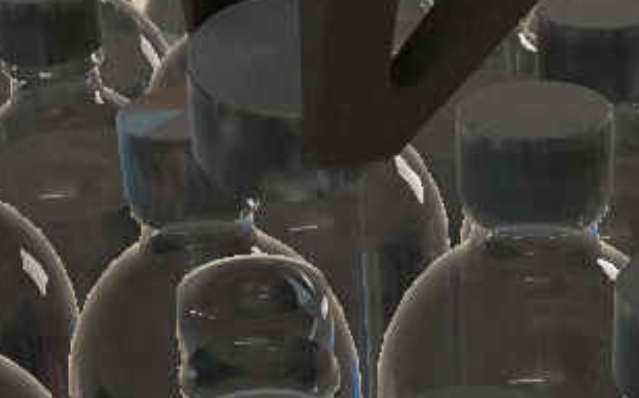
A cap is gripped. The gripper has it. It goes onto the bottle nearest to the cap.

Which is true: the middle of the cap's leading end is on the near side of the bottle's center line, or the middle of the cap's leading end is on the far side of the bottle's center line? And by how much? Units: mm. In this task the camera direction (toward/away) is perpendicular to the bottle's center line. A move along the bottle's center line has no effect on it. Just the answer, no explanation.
Near side, 6.1 mm

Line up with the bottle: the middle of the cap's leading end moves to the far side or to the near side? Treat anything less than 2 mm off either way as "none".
Far side

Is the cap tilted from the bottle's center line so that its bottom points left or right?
Left

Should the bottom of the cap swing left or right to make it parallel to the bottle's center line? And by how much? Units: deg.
Right, 2°

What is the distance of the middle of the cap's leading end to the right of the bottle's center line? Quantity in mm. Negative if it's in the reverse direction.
7.0

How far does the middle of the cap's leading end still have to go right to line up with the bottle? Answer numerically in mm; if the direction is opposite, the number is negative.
-7.0

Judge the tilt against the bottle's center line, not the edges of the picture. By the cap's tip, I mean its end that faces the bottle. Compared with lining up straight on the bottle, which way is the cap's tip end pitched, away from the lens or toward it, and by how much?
Away from the lens, 18°

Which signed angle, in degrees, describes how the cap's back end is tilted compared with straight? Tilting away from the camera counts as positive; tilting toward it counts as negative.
-18°
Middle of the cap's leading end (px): x=284, y=137
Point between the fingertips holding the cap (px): x=287, y=101
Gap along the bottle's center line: 29.2 mm
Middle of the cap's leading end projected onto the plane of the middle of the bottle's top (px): x=296, y=304
